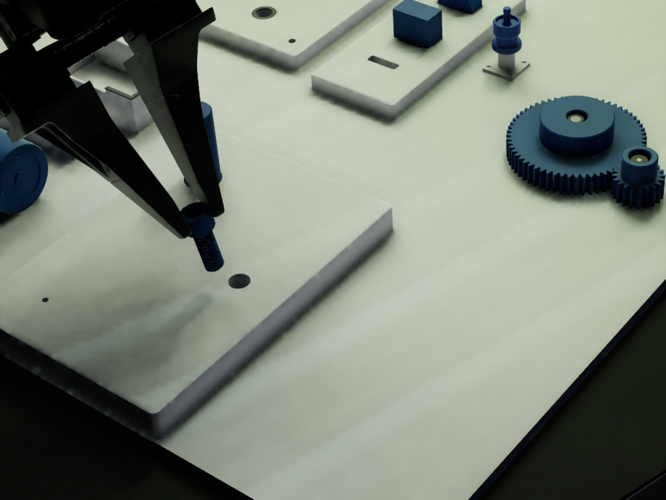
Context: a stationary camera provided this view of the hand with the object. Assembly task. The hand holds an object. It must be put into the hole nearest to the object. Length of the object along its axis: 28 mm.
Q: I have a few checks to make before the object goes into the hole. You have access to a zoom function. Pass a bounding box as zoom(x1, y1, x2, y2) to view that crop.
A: zoom(150, 210, 260, 320)
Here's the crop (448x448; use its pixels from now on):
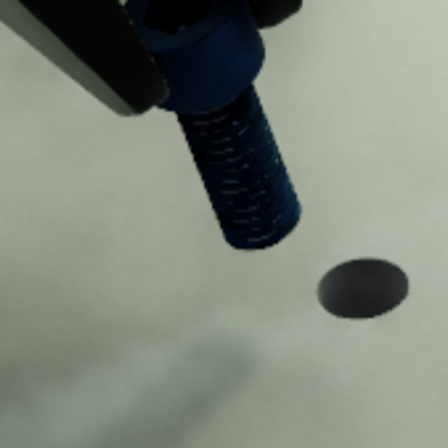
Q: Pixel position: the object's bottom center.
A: (263, 224)
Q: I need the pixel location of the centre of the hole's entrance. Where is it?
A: (362, 288)
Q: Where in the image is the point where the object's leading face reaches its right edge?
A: (303, 213)
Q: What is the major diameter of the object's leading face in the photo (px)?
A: 83 px
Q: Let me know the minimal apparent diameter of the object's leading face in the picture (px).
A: 51 px
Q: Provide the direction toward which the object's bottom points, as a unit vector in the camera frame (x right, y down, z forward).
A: [0.24, 0.74, 0.63]
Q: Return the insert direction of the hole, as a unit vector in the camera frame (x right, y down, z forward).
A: [0.06, 0.77, 0.64]
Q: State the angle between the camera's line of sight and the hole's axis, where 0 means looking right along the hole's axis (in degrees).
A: 49°
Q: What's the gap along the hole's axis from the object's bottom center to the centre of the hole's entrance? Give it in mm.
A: 10 mm
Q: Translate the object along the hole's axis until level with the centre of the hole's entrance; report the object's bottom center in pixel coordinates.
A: (274, 298)
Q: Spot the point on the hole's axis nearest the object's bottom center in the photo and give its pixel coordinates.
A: (352, 214)
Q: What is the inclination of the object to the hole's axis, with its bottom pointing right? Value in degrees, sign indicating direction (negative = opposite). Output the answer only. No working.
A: +10
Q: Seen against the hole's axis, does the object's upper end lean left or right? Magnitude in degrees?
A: left, 10°
